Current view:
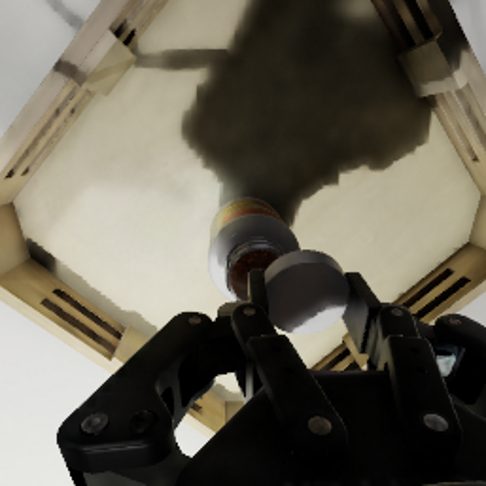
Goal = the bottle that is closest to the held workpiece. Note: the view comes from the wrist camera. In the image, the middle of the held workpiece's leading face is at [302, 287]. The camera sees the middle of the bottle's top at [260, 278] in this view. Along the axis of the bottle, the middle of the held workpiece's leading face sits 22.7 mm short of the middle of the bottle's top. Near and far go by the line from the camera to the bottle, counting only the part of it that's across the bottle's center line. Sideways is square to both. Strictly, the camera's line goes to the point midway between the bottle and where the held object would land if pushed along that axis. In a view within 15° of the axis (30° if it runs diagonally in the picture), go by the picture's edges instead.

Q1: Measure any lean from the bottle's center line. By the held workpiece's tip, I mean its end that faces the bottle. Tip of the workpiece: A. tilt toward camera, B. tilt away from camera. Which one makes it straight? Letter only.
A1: B
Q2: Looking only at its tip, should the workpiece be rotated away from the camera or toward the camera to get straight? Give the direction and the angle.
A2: Away from the camera, 9.3°
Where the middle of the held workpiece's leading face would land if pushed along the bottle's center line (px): [293, 272]
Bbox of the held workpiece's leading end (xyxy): [259, 249, 345, 321]
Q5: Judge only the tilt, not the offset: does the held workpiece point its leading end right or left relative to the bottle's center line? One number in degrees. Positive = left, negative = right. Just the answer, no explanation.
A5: -7.9
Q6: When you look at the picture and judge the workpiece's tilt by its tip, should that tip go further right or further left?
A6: The tip should go further left.
